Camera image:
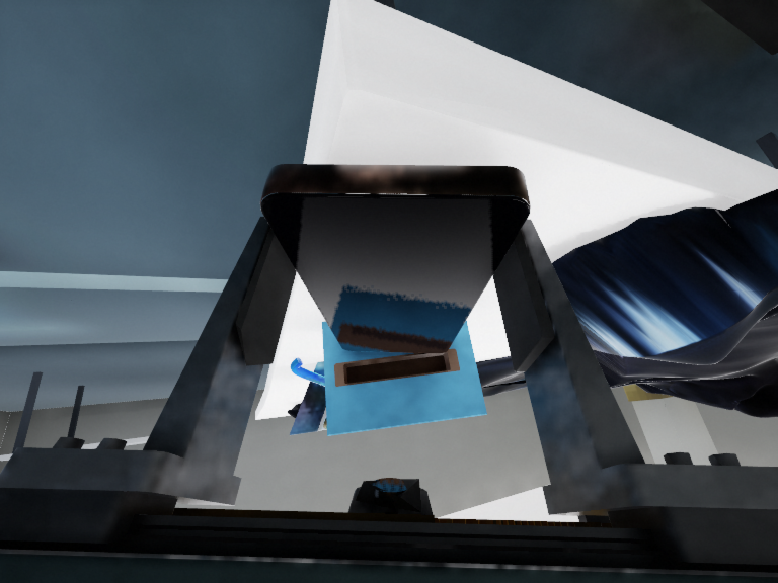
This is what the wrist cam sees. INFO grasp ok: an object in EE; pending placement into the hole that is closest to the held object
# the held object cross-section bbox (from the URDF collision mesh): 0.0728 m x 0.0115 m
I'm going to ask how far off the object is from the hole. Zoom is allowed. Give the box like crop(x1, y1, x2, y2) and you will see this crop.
crop(260, 120, 540, 400)
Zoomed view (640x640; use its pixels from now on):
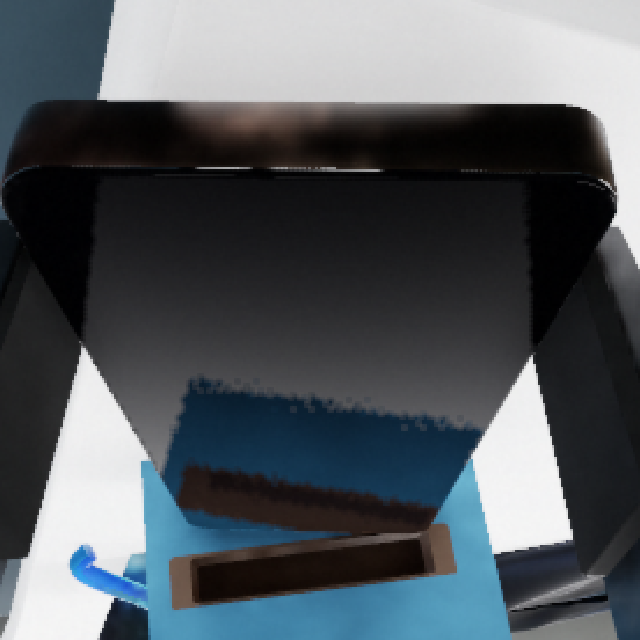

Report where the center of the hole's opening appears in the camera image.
[312, 565]

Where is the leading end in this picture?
[307, 513]

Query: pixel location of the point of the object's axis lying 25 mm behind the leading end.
[307, 489]

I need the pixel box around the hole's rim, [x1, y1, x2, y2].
[190, 528, 436, 603]

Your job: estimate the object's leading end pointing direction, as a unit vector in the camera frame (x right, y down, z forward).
[0.02, 0.42, 0.91]

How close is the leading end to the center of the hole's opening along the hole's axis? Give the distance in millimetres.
Can't tell exactly when looking along the axis: probably 0 to 22 mm. A side view would settle it.

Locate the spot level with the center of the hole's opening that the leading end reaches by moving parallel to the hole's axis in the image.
[307, 516]

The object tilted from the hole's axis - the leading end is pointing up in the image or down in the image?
down

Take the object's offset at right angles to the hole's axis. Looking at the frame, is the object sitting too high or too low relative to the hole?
Too high

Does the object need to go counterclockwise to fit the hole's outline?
Yes

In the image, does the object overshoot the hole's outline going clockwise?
Yes.
